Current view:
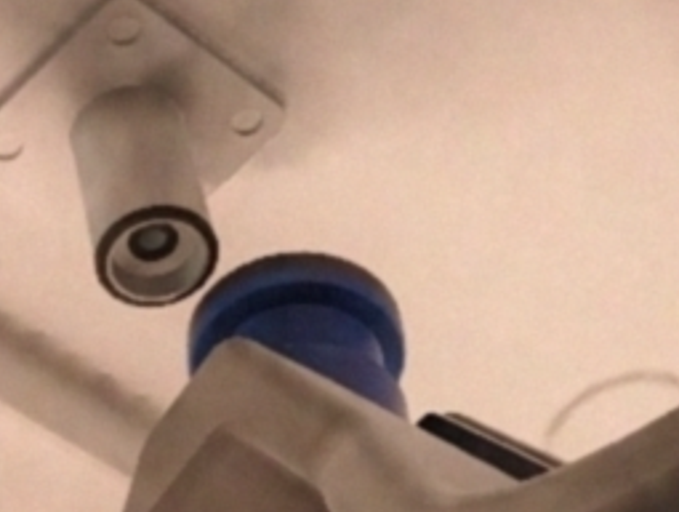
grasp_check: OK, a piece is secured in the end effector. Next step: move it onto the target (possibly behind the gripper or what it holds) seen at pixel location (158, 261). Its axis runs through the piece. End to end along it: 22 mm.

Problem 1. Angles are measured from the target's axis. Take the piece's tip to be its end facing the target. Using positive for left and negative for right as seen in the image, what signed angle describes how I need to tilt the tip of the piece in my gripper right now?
7°
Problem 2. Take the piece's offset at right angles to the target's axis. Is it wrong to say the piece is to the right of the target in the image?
No
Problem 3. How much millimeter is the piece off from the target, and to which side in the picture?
7.5 mm to the right
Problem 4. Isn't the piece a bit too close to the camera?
No
